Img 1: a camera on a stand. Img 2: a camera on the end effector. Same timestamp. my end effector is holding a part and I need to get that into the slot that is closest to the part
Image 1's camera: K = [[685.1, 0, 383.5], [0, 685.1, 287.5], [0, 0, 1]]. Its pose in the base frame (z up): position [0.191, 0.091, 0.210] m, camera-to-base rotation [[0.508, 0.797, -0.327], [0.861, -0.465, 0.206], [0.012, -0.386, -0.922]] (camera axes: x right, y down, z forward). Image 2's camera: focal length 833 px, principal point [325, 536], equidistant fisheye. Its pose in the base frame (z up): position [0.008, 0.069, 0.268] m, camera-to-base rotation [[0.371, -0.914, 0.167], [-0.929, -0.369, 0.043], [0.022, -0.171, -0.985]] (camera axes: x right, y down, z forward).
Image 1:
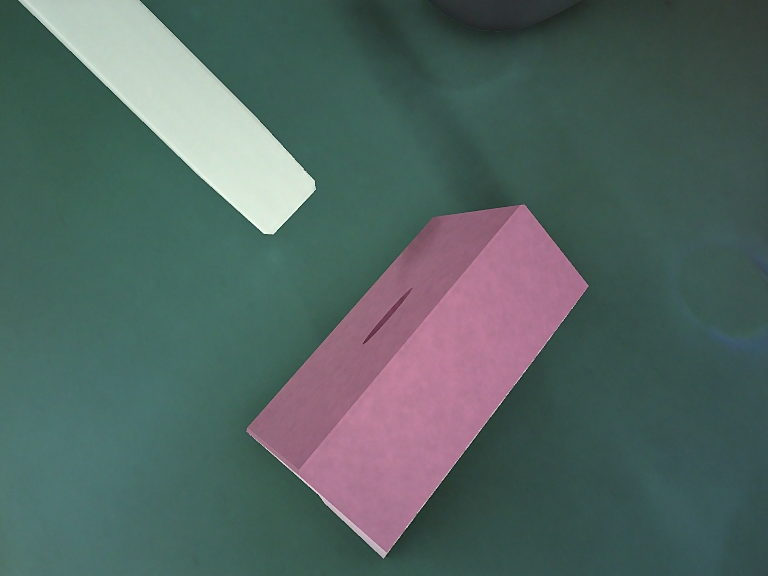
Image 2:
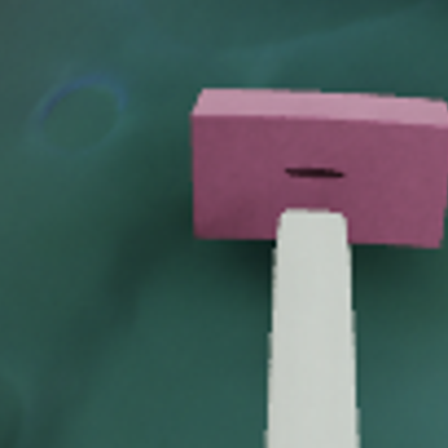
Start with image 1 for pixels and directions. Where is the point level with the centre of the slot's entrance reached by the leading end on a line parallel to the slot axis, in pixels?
[391, 314]
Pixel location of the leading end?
[294, 211]
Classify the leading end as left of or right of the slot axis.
Right
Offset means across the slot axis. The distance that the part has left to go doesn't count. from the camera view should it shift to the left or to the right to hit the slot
to the left
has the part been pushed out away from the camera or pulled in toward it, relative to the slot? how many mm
pulled in toward the camera, 1.4 mm
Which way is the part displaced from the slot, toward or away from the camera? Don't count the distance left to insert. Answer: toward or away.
toward
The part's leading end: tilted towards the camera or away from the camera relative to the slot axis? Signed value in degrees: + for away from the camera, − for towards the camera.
-5
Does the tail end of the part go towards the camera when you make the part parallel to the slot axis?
Yes
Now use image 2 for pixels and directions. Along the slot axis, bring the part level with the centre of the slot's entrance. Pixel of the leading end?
[313, 168]
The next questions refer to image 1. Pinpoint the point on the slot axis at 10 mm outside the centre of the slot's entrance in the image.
[360, 286]
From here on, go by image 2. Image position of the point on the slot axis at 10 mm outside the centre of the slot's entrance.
[314, 185]
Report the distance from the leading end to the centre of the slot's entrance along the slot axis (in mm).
33.2 mm
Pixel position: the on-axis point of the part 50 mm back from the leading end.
[313, 325]
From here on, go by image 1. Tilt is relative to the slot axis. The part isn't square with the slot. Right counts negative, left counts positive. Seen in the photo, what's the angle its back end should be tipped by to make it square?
-2°
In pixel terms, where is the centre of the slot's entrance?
[388, 315]
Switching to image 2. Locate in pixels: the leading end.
[312, 212]
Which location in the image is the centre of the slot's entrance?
[314, 173]
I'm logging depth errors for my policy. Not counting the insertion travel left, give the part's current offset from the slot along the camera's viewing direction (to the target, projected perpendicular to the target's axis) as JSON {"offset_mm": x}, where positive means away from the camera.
{"offset_mm": -1.6}
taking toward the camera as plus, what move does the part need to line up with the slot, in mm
-1.6 mm
